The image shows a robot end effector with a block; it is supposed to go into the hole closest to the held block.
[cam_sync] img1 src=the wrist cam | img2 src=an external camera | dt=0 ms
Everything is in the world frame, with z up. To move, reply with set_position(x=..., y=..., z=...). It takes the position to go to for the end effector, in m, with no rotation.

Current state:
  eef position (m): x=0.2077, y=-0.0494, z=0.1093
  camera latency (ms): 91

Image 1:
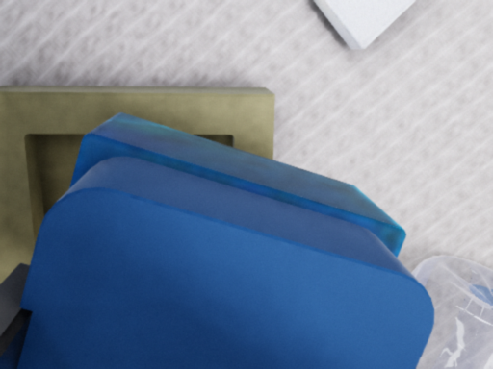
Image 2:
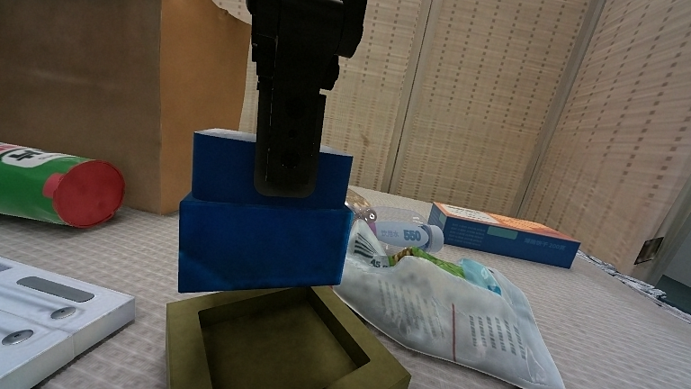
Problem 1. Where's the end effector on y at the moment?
-0.0494
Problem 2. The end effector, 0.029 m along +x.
set_position(x=0.2367, y=-0.0494, z=0.1093)
